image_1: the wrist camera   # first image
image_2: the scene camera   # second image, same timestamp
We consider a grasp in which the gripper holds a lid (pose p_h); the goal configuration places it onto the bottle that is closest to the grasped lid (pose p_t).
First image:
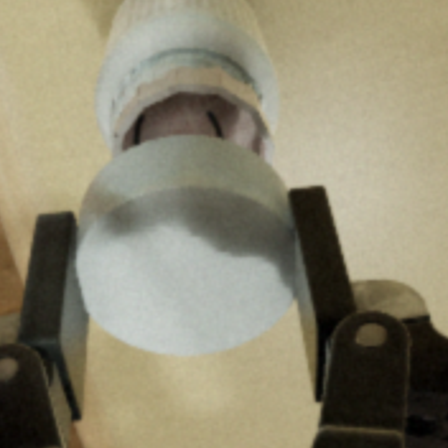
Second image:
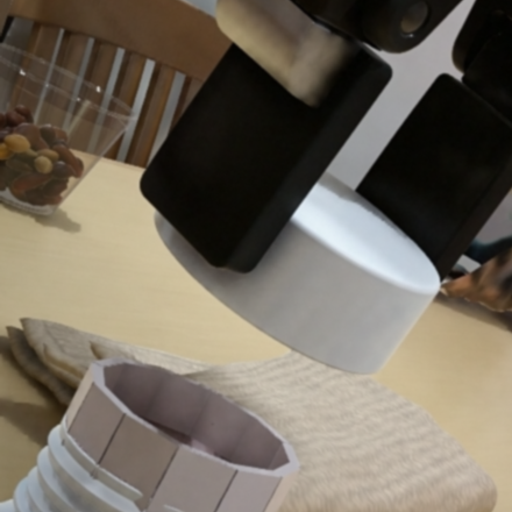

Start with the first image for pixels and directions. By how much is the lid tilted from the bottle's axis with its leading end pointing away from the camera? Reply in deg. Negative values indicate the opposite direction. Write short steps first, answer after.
Leading end at (186, 224)
10 mm back along its center line: (187, 256)
If it were straight, that would be at (187, 249)
The difference has a component of 7.1 px away from the camera
At about 4.36 px/mm, that's 7.1 / 4.36 = 1.6 mm
Its rear end leans asin(1.6 / 10) = 9° that way, so its leading end points toward the camera
Final answer: -9
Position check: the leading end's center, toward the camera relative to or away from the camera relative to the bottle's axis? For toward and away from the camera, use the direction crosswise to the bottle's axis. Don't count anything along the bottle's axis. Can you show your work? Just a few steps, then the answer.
The first image: leading end at (186, 224), bottle at (193, 159)
The second image: leading end at (271, 288), bottle at (197, 414)
Let g be the gap along the axis, d the offset away from the first image's camera, and s the offset to the right in the first image
s ≈ -2.0 mm
In the first image it looks 13.3 mm out along the axis: 0.42 g + 0.91 d + 0.01 s = 13.3
In the second image it looks 23.2 mm out along the axis: 0.96 g - 0.18 d + 0.22 s = 23.2
Solving: g = 25.2 mm, d = 3.0 mm
Final answer: away
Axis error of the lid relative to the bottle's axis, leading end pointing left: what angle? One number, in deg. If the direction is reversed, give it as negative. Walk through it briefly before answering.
Leading end at (186, 224)
10 mm back along its center line: (187, 256)
If it were straight, that would be at (187, 249)
The difference has a component of 0.2 px right
At about 5.12 px/mm, that's 0.2 / 5.12 = 0.0 mm
Its rear end leans asin(0.0 / 10) = 0° that way
Final answer: 0
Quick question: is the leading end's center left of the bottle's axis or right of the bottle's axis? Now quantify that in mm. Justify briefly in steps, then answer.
Leading end at (186, 224), bottle at (193, 159)
Gap along the axis ≈ 25.2 mm
Pushed straight on, it lands at (185, 172)
Its miss has a component of 8.7 px left
Scale that way ≈ 4.31 px/mm
Offset = 8.7 / 4.31 = 2.0 mm
Final answer: left, 2.0 mm
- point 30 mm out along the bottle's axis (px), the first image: (196, 222)
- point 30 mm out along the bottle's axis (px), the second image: (280, 255)
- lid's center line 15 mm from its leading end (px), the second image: (324, 214)
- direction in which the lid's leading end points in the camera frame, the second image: [-0.58, 0.79, 0.20]
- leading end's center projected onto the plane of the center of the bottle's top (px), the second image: (200, 422)
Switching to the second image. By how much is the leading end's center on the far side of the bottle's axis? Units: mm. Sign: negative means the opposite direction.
-3.5
